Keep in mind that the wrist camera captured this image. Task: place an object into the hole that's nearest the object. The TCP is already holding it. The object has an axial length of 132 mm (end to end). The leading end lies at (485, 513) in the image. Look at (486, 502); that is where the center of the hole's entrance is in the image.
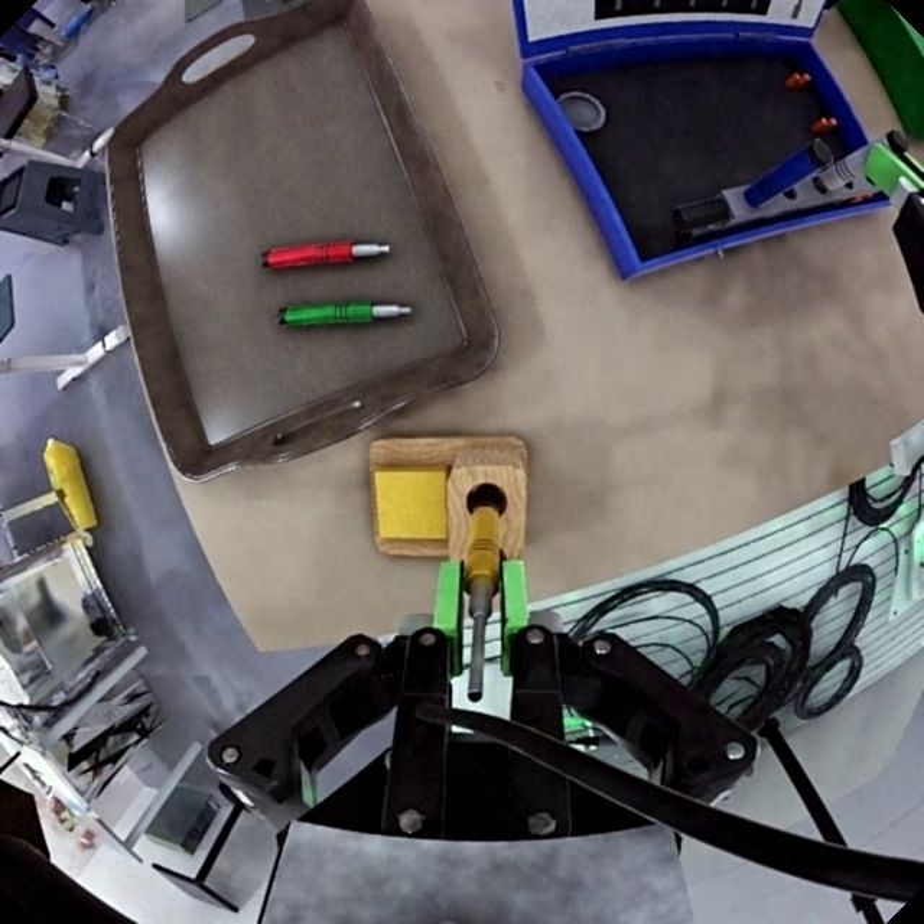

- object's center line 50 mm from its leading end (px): (483, 556)
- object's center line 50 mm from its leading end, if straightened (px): (483, 554)
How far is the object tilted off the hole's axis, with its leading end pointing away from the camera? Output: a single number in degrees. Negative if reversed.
-1
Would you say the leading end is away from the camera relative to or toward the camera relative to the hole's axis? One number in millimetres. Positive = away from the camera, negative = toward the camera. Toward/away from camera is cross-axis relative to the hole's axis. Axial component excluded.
-3.7
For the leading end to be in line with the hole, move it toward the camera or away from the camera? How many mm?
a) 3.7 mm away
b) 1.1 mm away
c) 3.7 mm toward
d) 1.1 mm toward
a
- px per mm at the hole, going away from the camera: 1.6
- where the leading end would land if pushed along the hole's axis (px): (486, 496)
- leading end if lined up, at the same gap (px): (485, 519)
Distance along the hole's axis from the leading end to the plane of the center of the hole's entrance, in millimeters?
Can't tell exactly from this far: roughly 16 to 42 mm. A closer look would help.
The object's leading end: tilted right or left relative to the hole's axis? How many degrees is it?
0°
